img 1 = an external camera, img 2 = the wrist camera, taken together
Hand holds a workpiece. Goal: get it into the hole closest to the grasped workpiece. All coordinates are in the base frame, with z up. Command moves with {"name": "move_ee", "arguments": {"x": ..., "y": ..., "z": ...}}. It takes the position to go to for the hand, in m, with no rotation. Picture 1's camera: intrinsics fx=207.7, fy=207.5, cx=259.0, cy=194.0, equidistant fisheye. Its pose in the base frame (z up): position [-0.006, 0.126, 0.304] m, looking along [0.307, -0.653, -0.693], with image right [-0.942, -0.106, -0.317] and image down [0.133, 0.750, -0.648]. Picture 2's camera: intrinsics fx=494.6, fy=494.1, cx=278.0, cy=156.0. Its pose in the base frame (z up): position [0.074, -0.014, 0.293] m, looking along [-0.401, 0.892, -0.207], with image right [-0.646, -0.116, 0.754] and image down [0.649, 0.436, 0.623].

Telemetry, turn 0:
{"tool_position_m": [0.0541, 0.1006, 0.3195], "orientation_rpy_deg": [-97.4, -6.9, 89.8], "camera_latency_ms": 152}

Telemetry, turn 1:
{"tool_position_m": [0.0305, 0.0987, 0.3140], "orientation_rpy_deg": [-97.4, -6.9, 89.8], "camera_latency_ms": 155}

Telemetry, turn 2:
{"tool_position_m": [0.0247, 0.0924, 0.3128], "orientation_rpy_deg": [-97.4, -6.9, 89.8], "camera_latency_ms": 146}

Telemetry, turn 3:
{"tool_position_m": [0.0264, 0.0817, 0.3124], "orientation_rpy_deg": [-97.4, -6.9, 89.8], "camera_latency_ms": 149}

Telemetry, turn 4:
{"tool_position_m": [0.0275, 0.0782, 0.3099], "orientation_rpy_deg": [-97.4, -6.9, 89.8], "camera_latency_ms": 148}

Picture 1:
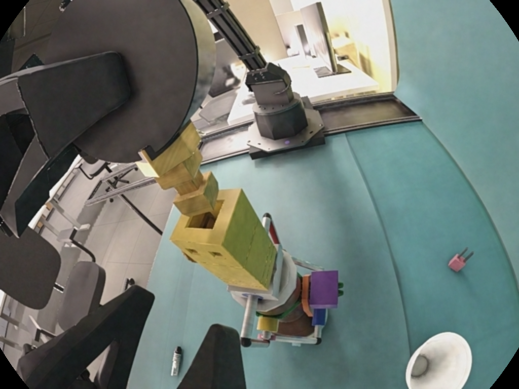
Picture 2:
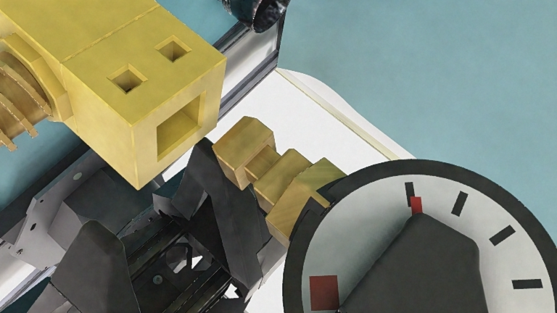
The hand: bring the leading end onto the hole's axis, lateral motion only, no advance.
{"name": "move_ee", "arguments": {"x": 0.0339, "y": 0.0752, "z": 0.3099}}
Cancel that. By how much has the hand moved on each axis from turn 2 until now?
[0.0028, -0.0142, -0.0029]
